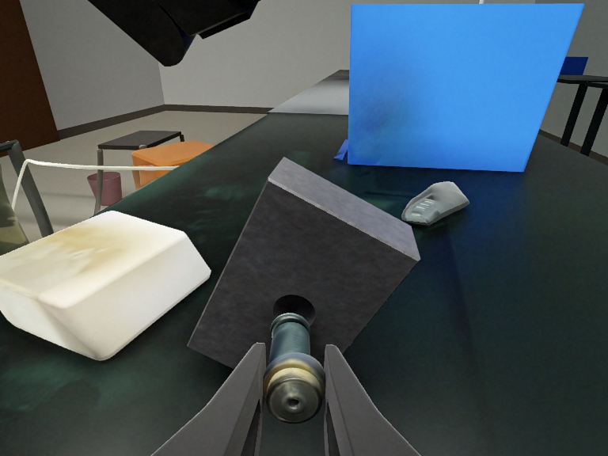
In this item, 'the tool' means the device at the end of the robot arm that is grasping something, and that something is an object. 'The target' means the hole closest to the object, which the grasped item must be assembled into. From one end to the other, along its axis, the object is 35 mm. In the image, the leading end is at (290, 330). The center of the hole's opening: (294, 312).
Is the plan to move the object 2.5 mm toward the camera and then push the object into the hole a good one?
Not yet. Tilt the object's rear end 7 deg left and 12 deg away from the camera, pivoting on its leading end. Then make that move, and push it straight in.
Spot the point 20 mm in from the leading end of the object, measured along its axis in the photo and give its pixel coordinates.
(288, 366)
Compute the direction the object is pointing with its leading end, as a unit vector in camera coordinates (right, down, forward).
[-0.01, -0.28, 0.96]
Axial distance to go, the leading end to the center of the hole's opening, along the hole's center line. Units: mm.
6.6 mm
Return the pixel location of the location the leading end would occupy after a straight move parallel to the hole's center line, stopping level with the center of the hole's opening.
(293, 318)
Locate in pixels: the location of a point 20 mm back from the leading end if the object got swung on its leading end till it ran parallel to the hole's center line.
(278, 375)
